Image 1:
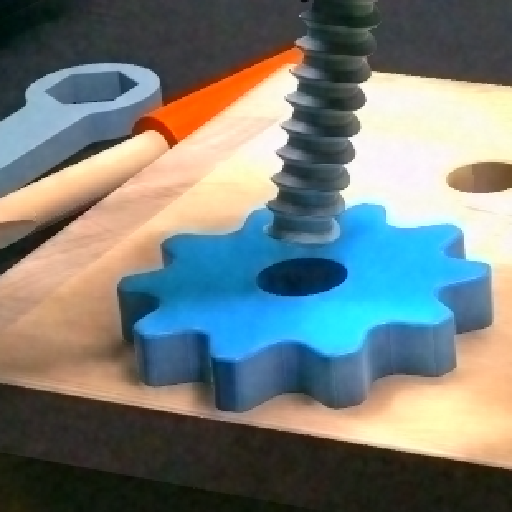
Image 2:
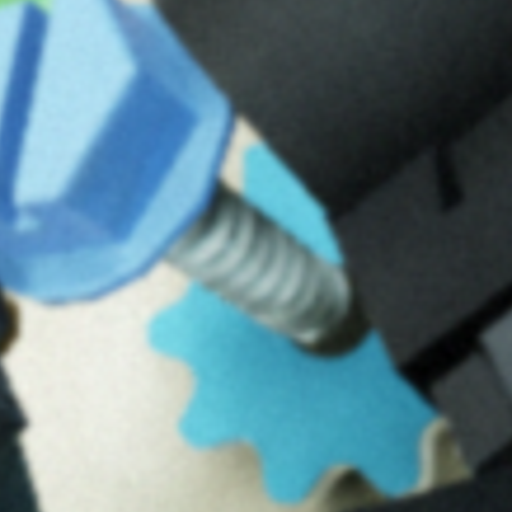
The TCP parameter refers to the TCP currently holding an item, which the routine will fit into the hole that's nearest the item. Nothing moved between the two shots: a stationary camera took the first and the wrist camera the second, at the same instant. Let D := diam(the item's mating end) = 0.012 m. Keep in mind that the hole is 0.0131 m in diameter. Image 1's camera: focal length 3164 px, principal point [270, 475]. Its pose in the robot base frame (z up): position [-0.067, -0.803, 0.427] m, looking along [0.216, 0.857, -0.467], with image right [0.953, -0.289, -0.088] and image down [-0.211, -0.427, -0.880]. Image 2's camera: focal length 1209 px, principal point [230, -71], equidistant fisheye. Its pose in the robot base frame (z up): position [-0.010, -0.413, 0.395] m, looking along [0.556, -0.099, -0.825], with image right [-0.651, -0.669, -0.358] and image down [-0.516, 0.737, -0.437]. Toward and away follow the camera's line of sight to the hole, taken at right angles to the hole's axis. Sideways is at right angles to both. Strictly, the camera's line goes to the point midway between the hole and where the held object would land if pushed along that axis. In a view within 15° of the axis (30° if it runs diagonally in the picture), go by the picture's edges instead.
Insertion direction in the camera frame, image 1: [0.09, 0.88, 0.47]
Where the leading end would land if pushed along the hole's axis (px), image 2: [328, 309]
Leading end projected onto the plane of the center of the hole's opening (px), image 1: [302, 276]
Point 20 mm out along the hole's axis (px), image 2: [281, 284]
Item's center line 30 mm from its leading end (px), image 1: [336, 40]
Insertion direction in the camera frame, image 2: [0.36, 0.44, 0.83]
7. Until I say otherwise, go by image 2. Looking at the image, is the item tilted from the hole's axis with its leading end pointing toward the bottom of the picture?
Yes
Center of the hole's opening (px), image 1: [301, 276]
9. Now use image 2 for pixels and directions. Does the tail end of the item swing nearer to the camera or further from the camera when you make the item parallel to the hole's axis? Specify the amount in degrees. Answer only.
Nearer, 15°
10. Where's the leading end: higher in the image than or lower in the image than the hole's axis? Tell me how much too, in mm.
Higher, 0.1 mm
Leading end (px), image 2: [316, 303]
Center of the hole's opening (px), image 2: [329, 310]
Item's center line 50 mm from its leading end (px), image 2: [82, 136]
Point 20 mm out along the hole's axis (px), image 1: [289, 147]
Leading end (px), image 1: [298, 240]
